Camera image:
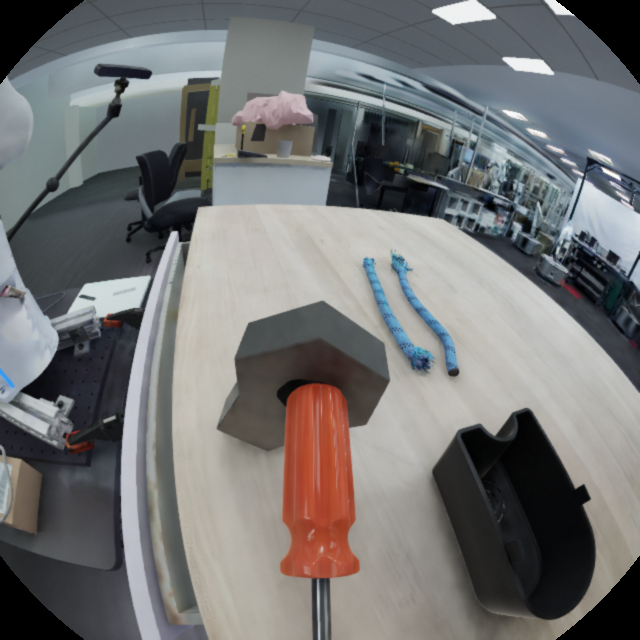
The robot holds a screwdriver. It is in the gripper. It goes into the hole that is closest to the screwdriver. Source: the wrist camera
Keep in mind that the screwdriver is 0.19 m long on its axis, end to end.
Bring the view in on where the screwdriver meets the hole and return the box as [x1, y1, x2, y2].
[100, 250, 480, 630]
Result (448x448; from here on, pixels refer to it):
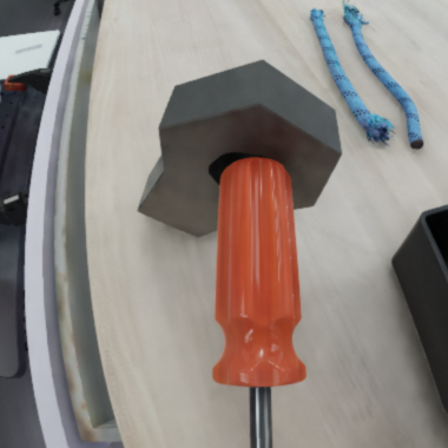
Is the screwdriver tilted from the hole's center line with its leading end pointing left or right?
left
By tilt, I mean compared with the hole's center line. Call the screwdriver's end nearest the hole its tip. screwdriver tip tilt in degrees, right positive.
-5
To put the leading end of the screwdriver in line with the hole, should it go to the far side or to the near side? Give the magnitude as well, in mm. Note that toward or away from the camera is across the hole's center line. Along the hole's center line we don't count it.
far side, 9 mm
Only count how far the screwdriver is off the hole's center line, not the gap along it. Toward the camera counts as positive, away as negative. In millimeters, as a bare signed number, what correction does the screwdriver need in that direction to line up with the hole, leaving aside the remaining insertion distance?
-9
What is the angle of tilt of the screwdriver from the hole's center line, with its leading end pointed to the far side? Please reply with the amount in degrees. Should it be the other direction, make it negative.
-4
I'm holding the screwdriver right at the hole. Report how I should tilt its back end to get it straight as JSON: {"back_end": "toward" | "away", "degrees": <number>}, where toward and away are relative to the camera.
{"back_end": "toward", "degrees": 4}
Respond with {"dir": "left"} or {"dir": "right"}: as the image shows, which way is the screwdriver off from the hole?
{"dir": "right"}
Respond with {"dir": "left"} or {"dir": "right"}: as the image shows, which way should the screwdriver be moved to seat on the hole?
{"dir": "left"}
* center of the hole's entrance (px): (244, 174)
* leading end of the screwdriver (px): (255, 171)
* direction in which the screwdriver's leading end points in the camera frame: [-0.02, -0.68, 0.73]
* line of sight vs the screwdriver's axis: 59°
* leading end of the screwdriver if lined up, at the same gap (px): (244, 182)
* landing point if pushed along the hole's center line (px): (256, 163)
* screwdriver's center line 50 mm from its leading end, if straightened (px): (245, 284)
